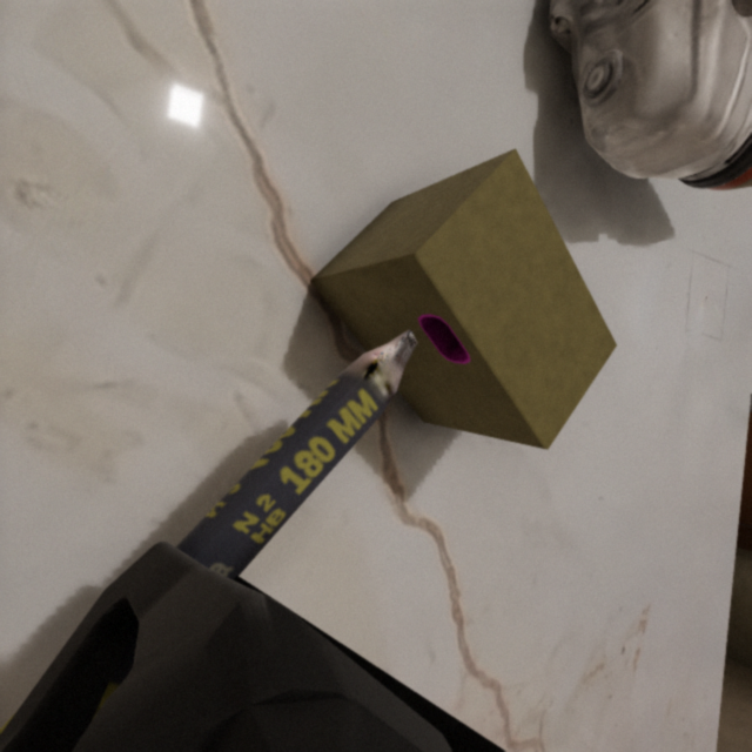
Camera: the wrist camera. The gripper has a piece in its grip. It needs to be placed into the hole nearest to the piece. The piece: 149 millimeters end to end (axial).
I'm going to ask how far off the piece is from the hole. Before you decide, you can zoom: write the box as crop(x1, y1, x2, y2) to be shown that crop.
crop(220, 180, 540, 500)
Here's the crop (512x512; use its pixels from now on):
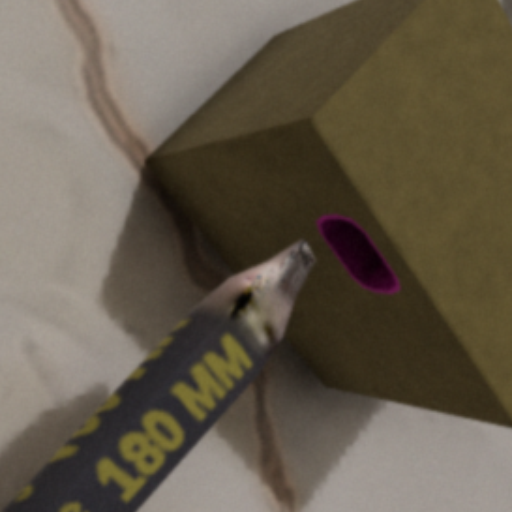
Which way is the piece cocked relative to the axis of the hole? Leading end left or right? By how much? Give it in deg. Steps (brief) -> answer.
Leading end at x=308, y=250
30 mm back along its center line: x=172, y=397
If it were straight, that would be at x=176, y=400
The difference has a component of 4.6 px left
At about 7.35 px/mm, that's 4.6 / 7.35 = 0.6 mm
Its rear end leans asin(0.6 / 30) = 1° that way, so its leading end points right
Answer: Right, 1°
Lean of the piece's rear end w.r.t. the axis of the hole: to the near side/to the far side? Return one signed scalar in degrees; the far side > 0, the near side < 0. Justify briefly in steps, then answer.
Leading end at x=308, y=250
30 mm back along its center line: x=172, y=397
If it were straight, that would be at x=176, y=400
The difference has a component of 1.0 px to the far side
At about 1.54 px/mm, that's 1.0 / 1.54 = 0.6 mm
Its rear end leans asin(0.6 / 30) = 1° that way, so its leading end points to the near side
Answer: 1
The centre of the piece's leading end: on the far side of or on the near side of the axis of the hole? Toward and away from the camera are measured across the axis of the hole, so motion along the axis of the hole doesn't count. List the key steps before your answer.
Leading end at x=308, y=250, hole at x=358, y=255
Gap along the axis ≈ 11.4 mm
Pushed straight in, it lands at x=352, y=199
Its miss has a component of 38.7 px to the near side
Scale that way ≈ 3.12 px/mm
Offset = 38.7 / 3.12 = 12.4 mm
Answer: Near side
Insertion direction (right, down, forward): [0.62, -0.71, 0.34]
